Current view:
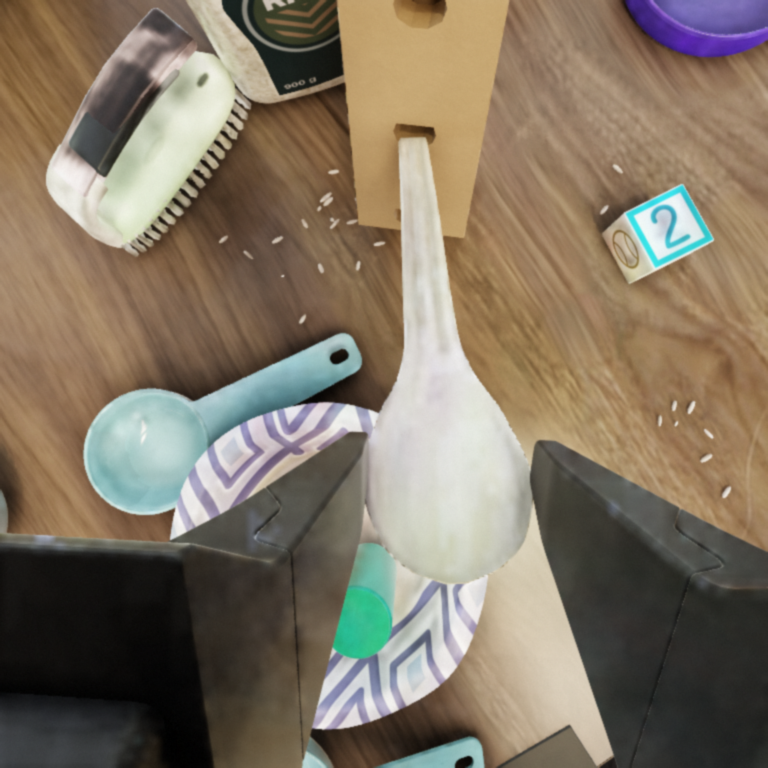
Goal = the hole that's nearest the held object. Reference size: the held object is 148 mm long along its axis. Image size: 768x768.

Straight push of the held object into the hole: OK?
Not yet. Swing the held object's tail end 11° left and 9° to the far side, pivoting on its leading end. Then slide it straight in.

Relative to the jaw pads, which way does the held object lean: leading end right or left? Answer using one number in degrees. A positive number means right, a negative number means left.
-5

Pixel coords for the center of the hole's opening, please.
x=414, y=136

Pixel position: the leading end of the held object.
x=412, y=141

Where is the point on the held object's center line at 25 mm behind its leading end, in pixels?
x=417, y=187

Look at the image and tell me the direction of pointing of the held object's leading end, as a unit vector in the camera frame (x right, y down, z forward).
[-0.03, -0.85, 0.52]

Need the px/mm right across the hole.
2.8

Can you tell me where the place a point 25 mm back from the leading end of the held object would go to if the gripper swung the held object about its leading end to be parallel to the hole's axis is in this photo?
x=401, y=194

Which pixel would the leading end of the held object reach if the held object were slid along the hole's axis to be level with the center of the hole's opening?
x=413, y=136
